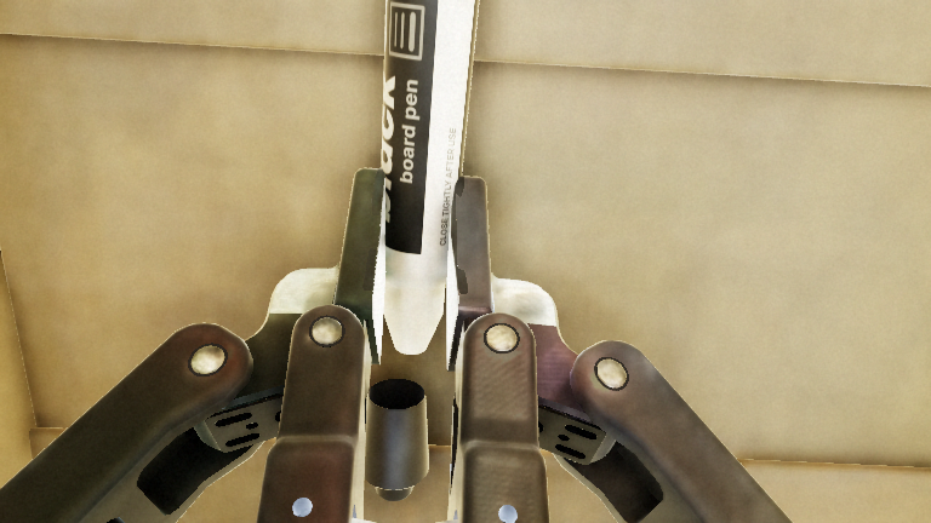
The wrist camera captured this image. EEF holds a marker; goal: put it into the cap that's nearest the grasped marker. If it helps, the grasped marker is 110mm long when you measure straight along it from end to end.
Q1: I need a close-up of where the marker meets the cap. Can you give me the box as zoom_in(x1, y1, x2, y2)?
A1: zoom_in(200, 190, 530, 520)
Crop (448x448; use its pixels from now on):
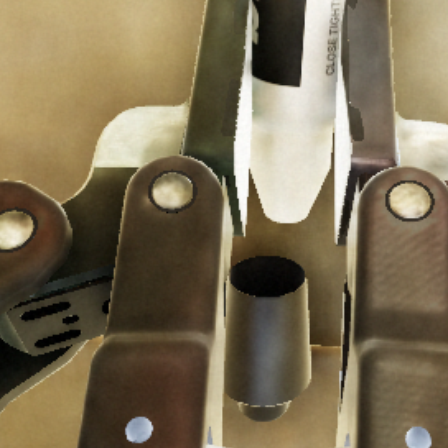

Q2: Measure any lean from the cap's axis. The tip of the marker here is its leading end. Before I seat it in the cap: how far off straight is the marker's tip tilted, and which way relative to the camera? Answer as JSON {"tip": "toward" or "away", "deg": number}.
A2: {"tip": "away", "deg": 4}

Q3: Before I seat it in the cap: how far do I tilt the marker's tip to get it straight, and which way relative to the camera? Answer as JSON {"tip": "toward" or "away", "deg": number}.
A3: {"tip": "toward", "deg": 4}

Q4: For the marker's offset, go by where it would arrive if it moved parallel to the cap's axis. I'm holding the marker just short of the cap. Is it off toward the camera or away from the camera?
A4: It's off toward the camera.

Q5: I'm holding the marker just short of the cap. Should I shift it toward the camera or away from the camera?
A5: I should shift it away from the camera.

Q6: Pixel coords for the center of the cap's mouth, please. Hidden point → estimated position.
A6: [267, 277]

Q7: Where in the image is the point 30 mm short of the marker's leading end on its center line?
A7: [296, 58]

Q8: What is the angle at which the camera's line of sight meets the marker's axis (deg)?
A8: 58°

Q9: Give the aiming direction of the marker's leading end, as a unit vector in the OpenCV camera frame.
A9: [-0.09, 0.91, 0.41]

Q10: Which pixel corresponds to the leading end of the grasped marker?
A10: [286, 210]

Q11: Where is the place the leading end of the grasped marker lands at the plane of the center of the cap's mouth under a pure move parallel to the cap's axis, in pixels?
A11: [283, 283]

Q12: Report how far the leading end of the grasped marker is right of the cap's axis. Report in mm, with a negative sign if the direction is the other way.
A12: 3

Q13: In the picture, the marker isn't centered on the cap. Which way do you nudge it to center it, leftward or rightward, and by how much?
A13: Leftward, 3 mm
